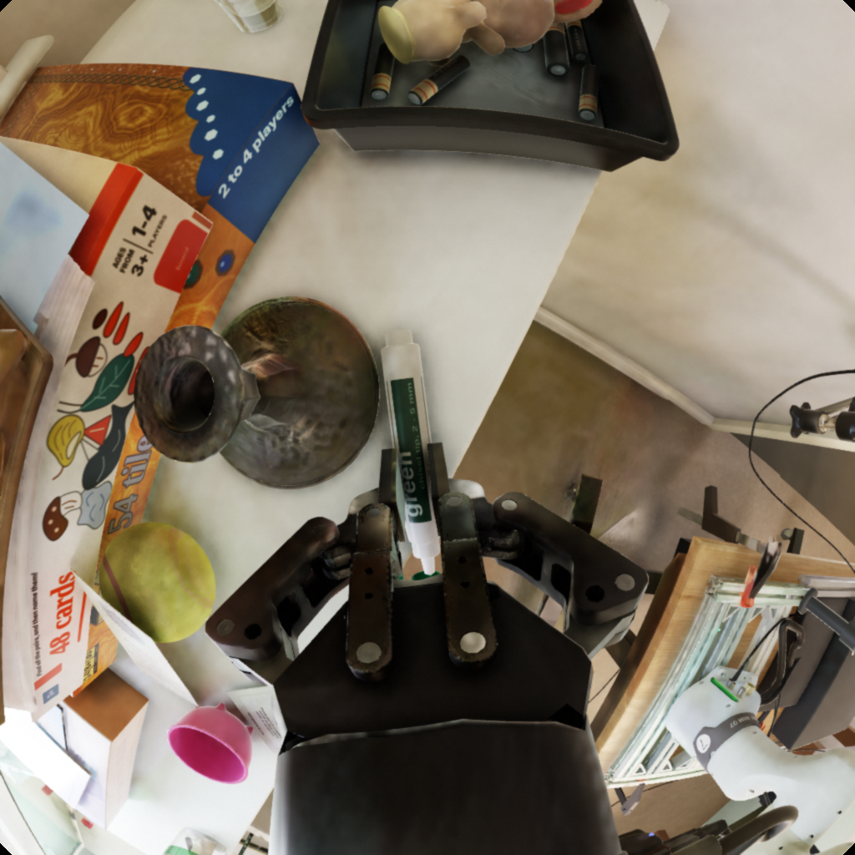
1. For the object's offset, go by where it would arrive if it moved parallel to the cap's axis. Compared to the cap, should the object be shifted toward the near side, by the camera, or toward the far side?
Toward the far side, 2.4 mm.
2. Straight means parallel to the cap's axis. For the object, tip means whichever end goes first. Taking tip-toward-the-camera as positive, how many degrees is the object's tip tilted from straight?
-2 degrees
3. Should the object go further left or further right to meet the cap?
left
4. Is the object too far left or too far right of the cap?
right
